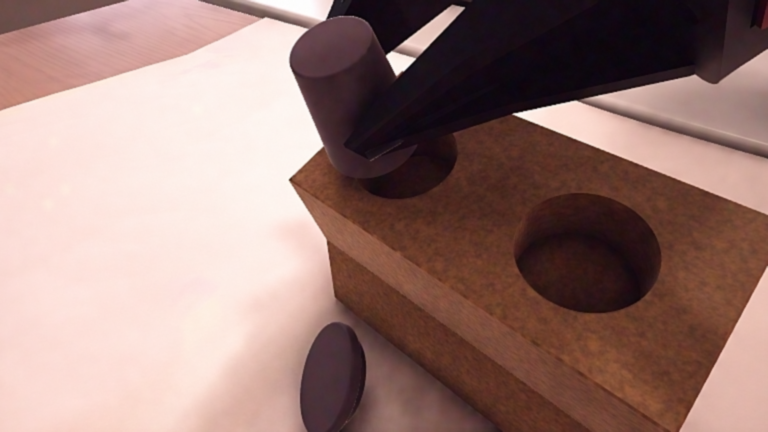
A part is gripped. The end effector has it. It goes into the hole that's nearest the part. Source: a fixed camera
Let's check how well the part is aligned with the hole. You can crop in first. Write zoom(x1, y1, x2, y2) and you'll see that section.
zoom(180, 0, 480, 300)
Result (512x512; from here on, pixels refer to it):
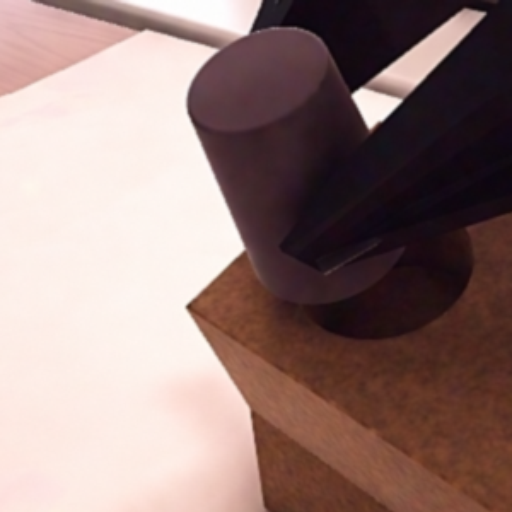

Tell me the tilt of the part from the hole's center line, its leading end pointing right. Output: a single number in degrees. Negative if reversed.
4

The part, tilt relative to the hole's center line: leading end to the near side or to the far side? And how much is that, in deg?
Far side, 2°

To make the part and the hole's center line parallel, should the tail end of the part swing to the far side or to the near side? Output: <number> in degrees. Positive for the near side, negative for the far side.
-2

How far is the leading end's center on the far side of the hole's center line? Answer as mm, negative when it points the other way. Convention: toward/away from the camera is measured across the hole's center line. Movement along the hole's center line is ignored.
3.4

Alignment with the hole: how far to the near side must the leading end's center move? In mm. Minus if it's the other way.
3.4

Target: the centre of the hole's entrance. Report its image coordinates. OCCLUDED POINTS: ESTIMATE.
(381, 264)

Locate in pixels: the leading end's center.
(329, 235)

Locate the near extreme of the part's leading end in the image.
(347, 297)

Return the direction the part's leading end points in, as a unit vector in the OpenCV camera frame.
[0.28, 0.49, 0.82]

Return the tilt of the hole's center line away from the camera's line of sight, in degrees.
42°

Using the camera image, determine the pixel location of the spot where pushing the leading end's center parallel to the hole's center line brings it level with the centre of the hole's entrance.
(339, 263)
